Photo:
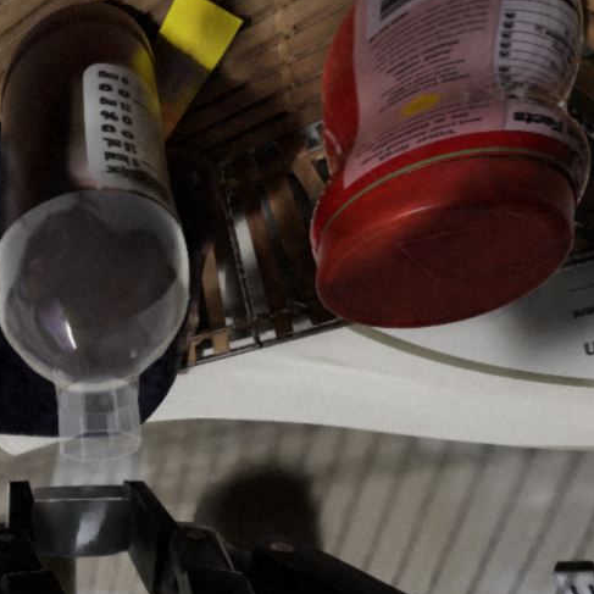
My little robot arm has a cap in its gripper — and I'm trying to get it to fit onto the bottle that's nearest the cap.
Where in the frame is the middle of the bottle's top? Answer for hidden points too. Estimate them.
(99, 446)

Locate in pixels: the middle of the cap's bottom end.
(80, 486)

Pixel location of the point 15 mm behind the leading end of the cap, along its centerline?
(82, 533)

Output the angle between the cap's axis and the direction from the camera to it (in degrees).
89

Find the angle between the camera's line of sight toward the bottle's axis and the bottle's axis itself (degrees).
67

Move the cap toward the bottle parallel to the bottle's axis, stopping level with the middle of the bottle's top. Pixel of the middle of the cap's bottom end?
(79, 455)

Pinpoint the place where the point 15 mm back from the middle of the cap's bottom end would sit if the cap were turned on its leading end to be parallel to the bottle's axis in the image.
(82, 532)

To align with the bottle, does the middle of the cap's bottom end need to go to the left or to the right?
right

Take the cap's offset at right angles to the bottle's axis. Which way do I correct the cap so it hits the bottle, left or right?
right

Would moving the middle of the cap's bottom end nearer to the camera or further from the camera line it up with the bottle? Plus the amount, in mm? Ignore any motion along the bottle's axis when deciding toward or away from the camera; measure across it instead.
6.2 mm nearer

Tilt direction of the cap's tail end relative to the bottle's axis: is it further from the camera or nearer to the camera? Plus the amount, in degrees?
18° further

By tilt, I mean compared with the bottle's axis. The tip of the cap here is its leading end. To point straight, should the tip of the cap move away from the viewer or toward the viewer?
away
